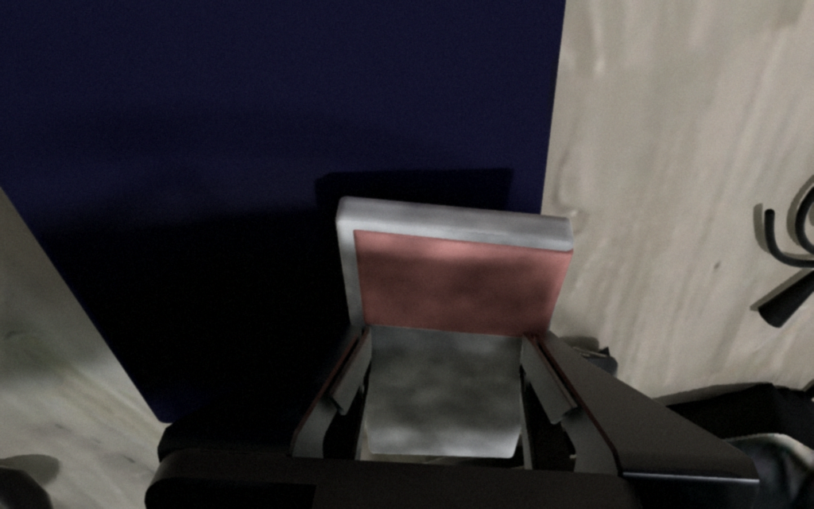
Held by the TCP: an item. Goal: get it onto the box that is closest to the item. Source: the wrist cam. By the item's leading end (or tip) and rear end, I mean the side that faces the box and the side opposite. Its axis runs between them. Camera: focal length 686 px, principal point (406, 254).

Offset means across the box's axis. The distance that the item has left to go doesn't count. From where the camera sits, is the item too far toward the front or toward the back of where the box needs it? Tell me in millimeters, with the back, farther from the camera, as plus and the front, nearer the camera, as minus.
+18.4 mm

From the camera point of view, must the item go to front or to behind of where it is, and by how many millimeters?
To front, 18.4 mm

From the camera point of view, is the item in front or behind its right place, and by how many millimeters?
Behind, 18.4 mm

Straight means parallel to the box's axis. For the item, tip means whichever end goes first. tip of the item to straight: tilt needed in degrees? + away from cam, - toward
-7°

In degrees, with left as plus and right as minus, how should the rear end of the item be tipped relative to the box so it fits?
-15°

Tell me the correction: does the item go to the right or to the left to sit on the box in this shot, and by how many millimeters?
To the left, 28.1 millimeters

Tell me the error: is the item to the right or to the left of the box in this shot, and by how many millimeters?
To the right, 28.1 millimeters

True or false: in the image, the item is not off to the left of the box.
True
